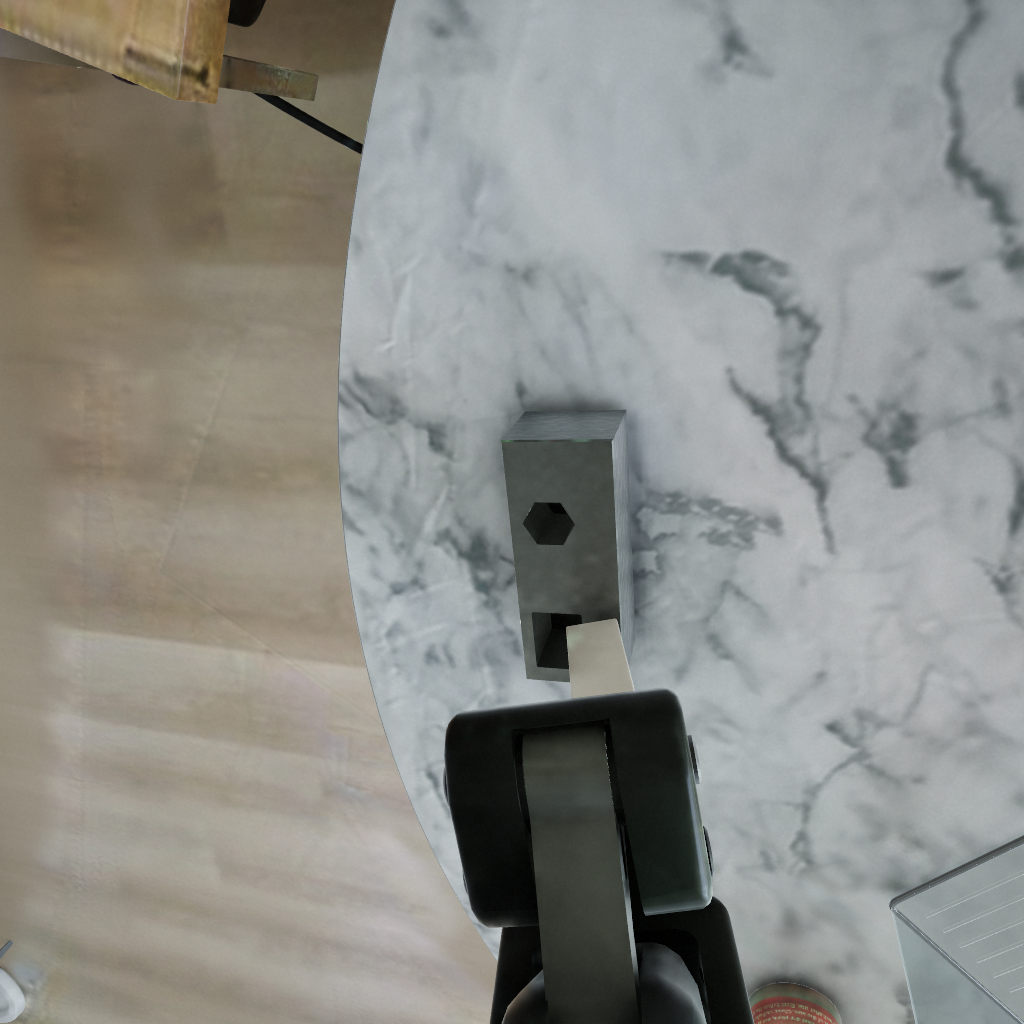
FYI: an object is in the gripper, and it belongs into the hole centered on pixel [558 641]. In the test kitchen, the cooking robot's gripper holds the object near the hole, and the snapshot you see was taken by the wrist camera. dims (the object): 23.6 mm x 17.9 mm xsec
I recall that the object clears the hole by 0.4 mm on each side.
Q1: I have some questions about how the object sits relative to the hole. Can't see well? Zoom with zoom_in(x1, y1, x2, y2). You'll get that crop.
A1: zoom_in(450, 480, 710, 740)
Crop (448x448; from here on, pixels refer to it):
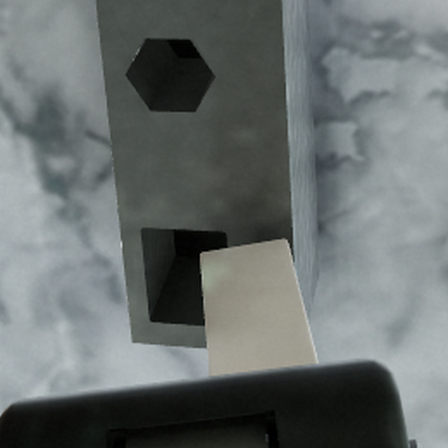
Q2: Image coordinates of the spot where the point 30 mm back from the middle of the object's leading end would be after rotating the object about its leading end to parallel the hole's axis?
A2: [226, 389]
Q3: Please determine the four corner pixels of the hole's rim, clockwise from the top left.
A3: [140, 227], [226, 232], [233, 328], [149, 322]
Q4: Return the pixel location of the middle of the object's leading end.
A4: [252, 298]
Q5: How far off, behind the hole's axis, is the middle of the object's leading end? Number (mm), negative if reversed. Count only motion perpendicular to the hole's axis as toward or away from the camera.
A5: -9.6
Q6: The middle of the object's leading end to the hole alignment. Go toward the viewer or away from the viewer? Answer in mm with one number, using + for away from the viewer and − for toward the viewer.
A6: 9.6
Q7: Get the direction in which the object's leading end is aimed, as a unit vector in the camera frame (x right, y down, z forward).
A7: [0.04, -0.21, 0.98]
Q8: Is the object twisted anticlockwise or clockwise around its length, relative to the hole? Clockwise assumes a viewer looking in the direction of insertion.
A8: Anticlockwise
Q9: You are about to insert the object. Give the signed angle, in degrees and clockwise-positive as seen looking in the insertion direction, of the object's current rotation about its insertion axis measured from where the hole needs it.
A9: -7°
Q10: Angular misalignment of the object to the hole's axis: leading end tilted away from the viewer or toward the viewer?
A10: Away
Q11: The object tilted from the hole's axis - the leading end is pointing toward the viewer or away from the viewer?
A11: Away
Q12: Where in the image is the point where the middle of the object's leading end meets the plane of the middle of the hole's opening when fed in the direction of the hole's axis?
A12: [262, 265]
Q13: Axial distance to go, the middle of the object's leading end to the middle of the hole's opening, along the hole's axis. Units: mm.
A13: 12.3 mm
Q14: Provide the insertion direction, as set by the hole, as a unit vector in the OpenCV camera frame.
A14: [0.26, -0.40, 0.88]
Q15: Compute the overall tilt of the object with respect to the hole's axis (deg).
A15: 18°
